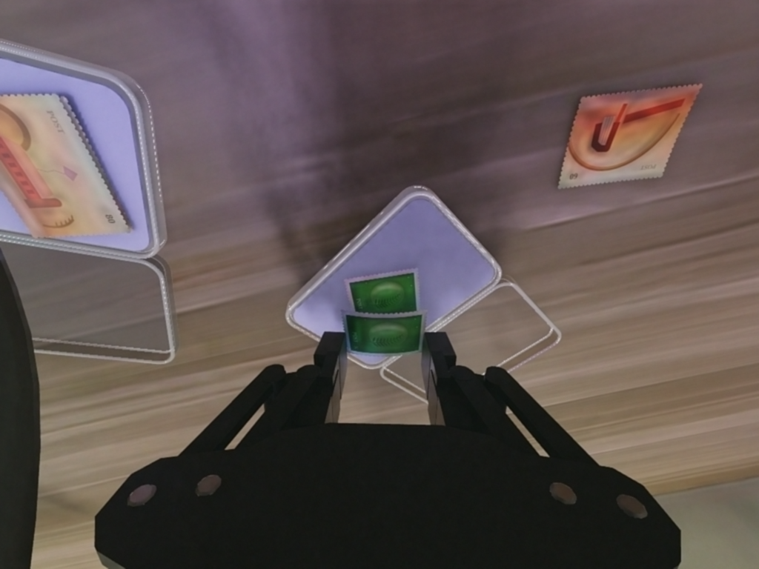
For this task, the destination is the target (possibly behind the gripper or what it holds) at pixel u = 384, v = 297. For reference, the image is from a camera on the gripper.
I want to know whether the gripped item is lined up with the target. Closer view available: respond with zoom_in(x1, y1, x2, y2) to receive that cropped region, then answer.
zoom_in(280, 220, 440, 380)
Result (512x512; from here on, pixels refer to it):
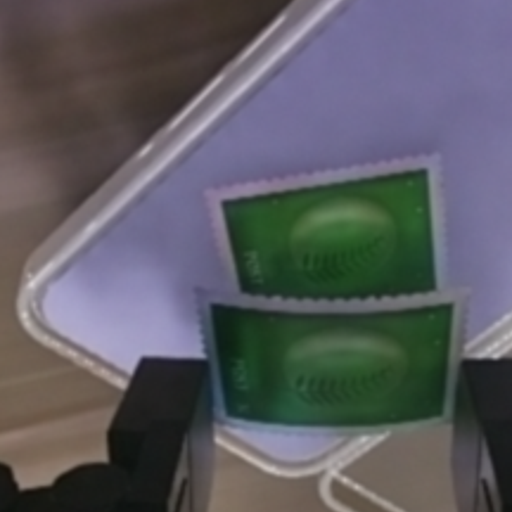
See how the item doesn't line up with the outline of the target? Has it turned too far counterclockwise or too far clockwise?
clockwise
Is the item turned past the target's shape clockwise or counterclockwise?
clockwise
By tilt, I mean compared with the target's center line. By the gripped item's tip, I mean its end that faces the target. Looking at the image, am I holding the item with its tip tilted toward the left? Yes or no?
No
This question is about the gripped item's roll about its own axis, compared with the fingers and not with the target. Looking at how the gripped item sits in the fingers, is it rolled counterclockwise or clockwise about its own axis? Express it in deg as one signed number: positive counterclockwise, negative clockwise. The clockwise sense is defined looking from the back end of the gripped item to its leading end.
1
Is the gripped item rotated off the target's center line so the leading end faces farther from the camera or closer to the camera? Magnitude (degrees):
Closer, 5°
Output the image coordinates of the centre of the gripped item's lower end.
(333, 357)
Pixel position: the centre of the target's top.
(334, 247)
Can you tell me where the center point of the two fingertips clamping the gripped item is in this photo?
(333, 412)
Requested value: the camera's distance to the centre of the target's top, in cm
13.4 cm
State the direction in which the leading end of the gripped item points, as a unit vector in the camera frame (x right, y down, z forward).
[0.01, -0.68, 0.74]
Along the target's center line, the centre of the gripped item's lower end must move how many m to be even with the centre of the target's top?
0.0203 m
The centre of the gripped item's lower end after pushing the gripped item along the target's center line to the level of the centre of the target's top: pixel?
(317, 248)
